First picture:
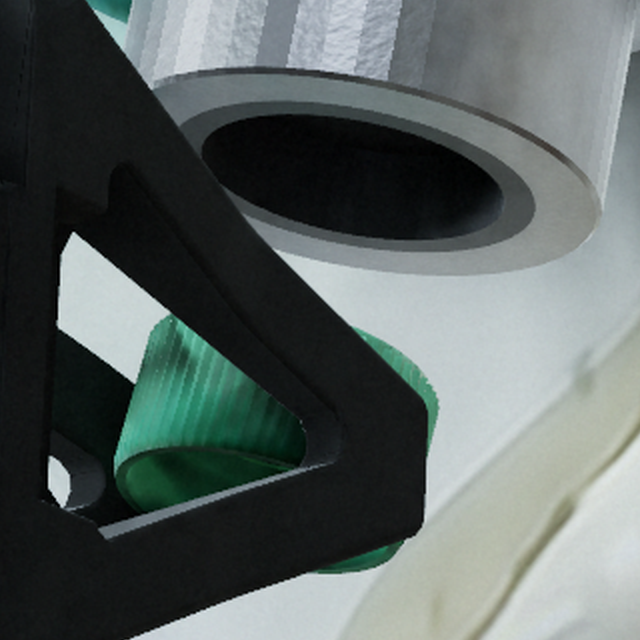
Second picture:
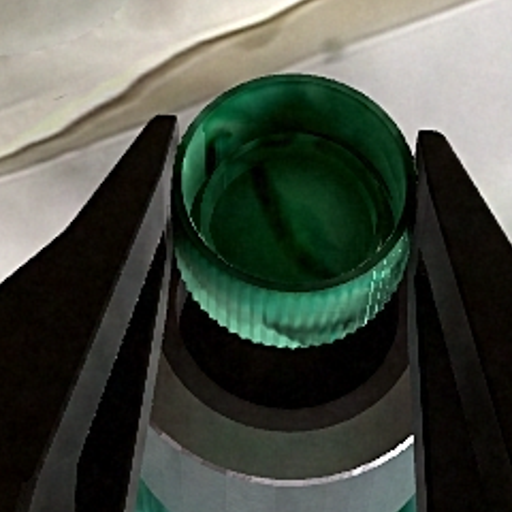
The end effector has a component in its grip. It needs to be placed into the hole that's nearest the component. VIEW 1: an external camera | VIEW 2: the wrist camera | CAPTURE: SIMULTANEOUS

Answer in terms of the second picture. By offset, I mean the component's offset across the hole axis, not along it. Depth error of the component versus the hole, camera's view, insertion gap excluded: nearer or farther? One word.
nearer

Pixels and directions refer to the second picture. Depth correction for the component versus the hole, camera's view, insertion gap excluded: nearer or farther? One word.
farther

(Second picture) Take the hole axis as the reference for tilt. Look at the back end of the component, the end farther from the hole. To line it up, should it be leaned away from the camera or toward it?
Away
